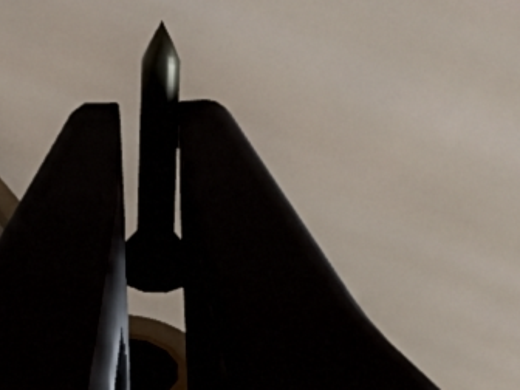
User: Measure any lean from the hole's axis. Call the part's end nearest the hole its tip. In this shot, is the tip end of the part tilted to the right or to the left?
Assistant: It's tilted to the right.
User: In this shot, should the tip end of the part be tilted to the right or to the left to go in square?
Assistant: It should be tilted to the left.
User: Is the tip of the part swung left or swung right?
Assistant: It's swung right.
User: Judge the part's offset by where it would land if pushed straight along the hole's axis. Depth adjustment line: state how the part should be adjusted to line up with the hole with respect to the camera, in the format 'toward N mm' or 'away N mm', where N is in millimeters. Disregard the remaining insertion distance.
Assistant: away 1.8 mm
